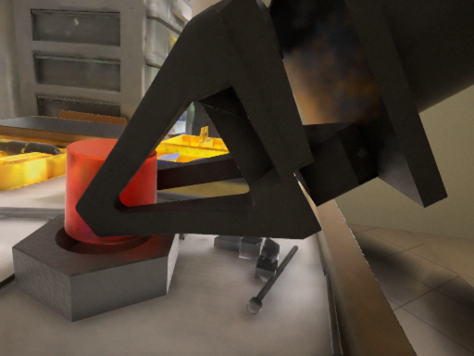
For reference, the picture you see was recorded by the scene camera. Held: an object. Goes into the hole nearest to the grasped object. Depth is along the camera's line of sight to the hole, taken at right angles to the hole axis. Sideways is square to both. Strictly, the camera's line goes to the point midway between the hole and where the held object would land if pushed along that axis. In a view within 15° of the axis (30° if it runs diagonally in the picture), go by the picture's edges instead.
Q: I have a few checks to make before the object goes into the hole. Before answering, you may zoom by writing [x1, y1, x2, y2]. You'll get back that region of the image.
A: [0, 100, 210, 310]
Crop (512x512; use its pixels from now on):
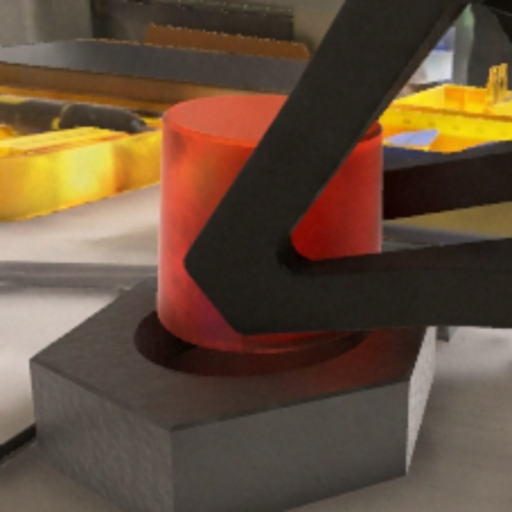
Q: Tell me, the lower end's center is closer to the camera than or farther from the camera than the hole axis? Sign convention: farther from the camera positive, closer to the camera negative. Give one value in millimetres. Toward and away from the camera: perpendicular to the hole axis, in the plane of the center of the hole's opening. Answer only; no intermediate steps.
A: +5
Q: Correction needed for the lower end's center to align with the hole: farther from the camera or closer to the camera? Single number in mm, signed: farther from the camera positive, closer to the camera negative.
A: -5
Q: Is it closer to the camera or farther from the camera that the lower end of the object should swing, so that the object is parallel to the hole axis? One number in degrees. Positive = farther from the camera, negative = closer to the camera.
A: -4
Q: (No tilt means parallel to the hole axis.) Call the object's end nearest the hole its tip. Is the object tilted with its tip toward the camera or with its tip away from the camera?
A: It's tilted 4° with its tip away from the camera.
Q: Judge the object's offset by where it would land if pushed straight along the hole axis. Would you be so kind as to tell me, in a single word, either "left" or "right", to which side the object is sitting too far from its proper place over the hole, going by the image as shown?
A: right
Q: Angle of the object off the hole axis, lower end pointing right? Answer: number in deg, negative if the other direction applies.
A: -1
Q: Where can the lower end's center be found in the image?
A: [275, 298]
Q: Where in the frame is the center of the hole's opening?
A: [263, 321]
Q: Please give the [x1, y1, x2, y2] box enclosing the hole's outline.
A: [133, 280, 376, 377]
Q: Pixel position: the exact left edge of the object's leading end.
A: [157, 304]
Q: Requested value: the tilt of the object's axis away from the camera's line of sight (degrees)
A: 63°
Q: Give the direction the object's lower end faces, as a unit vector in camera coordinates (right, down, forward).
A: [-0.14, 0.94, 0.30]
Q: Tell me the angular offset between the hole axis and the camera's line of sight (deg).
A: 65°
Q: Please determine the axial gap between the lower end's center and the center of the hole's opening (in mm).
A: 2 mm
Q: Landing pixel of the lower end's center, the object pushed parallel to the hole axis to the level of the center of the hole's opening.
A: [275, 308]
